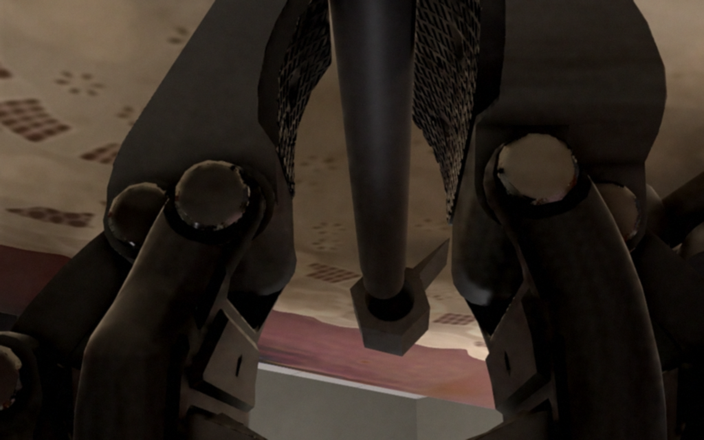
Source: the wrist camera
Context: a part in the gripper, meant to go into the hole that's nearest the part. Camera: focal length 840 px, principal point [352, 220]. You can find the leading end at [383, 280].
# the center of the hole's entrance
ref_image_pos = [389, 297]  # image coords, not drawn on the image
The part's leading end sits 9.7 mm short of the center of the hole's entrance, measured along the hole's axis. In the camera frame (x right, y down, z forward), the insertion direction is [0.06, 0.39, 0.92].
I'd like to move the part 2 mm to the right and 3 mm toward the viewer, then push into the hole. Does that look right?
Yes. It's already straight, so go ahead.
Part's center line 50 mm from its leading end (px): [381, 220]
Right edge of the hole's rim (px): [414, 295]
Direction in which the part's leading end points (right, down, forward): [0.05, 0.38, 0.92]
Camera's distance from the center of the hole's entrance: 27.3 cm
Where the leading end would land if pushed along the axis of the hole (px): [384, 289]
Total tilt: 1°
